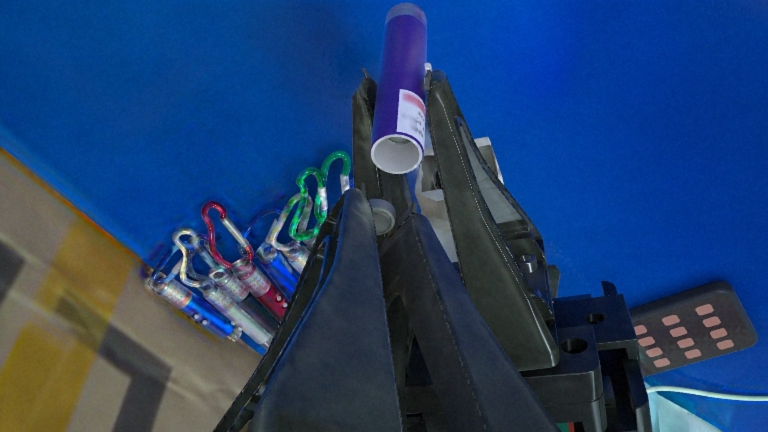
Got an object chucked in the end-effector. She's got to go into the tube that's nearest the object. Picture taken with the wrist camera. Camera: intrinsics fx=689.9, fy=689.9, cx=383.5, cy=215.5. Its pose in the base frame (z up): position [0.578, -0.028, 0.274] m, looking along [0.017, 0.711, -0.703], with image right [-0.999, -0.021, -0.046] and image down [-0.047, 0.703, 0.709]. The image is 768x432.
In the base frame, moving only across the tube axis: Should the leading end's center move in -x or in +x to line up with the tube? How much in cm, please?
-x, 0.40 cm

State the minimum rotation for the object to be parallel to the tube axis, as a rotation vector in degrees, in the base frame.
[-3, 3, 0]

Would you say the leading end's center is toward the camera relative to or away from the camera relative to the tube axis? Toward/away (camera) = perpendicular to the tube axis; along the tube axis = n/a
away

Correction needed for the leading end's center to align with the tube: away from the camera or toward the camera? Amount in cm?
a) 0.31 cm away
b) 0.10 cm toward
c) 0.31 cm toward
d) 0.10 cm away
c

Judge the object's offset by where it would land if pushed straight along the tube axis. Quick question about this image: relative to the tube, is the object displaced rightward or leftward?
It's displaced leftward.

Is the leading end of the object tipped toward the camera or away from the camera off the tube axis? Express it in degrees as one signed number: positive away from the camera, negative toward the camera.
3

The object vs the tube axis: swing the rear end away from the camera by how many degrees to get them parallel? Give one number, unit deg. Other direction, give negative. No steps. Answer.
3

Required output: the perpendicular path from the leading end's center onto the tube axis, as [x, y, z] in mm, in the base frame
[-4.0, -3.0, 0.0]

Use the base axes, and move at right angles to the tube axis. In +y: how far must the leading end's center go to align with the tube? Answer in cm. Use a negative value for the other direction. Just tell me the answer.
-0.30

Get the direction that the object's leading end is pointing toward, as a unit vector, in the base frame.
[0.06, 0.05, -1.00]
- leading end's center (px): (375, 212)
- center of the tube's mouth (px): (396, 154)
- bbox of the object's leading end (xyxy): [356, 197, 395, 226]
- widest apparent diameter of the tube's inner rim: 46 px
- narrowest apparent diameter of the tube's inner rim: 35 px
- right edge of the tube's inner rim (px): (419, 155)
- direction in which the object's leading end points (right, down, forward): [-0.01, -0.68, 0.74]
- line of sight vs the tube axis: 40 deg
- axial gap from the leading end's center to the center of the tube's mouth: 1.67 cm
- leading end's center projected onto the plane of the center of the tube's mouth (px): (379, 163)
